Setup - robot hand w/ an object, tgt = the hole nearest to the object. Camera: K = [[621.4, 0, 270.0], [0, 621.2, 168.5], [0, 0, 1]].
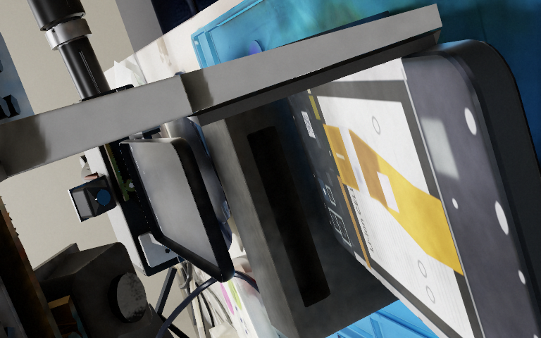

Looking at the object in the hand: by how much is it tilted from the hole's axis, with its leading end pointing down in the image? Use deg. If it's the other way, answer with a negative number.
-7
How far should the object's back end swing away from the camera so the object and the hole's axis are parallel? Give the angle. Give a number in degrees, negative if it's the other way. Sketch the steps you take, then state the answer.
If it were straight, the object would be seen about 25° from end-on
It's seen about 14° from end-on
Its back end leans 25 - 14 = 11° closer to the camera, so its leading end points farther from the camera
Answer: 11
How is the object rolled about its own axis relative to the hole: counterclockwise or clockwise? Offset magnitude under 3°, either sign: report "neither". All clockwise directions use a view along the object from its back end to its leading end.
neither
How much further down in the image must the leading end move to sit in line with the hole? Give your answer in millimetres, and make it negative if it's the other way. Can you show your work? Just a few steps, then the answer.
Leading end at (314, 154), hole at (290, 217)
Gap along the axis ≈ 11.2 mm
Pushed straight in, it lands at (303, 153)
Its miss has a component of 65.4 px up in the image
Scale that way ≈ 2.33 px/mm
Offset = 65.4 / 2.33 = 28.1 mm
Answer: 28.1
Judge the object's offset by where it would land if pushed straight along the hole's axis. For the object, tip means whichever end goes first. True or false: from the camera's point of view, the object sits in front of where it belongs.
False
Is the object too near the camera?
No
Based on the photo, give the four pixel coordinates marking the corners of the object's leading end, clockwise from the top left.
(279, 81), (297, 75), (347, 223), (331, 229)
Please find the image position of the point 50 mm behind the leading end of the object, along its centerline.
(347, 170)
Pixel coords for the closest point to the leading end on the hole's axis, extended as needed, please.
(300, 220)
